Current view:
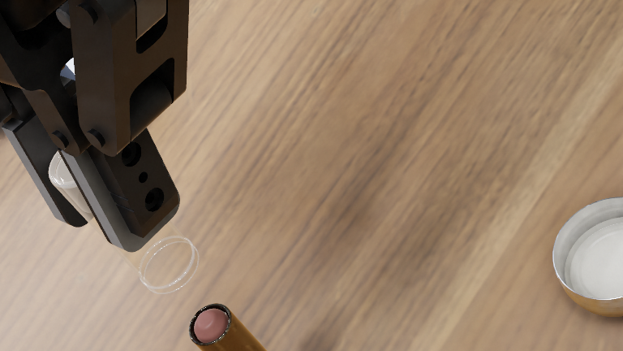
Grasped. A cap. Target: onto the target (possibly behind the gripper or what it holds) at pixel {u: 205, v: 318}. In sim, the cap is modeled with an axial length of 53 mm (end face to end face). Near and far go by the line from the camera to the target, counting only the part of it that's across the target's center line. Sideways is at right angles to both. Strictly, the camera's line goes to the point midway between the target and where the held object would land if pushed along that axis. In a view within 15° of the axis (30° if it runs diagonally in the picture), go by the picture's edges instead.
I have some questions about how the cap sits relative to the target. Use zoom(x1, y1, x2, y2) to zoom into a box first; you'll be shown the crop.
zoom(110, 191, 270, 351)
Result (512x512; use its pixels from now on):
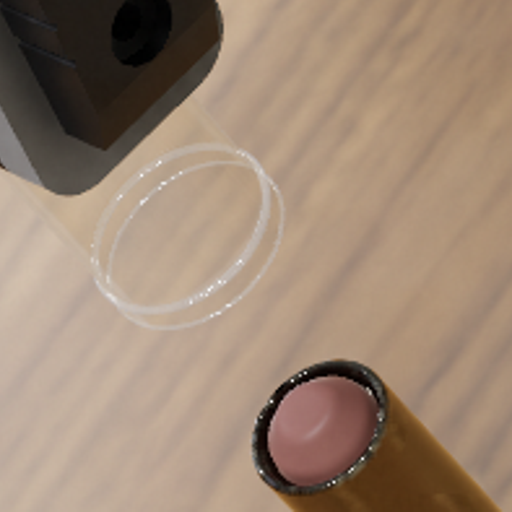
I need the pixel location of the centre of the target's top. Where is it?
[303, 409]
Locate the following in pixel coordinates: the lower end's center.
[196, 245]
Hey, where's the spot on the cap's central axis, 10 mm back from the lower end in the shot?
[142, 185]
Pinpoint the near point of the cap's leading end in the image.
[245, 296]
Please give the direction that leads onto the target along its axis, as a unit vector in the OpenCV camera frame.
[0.41, 0.57, 0.71]
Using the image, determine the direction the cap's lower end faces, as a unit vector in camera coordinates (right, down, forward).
[0.41, 0.58, 0.70]
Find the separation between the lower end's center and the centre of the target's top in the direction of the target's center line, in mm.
32 mm
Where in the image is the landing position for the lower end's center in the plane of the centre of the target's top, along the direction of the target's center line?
[360, 420]
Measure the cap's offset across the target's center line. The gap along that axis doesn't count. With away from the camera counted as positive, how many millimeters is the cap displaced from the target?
-6 mm
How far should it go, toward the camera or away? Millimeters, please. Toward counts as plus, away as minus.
-6 mm
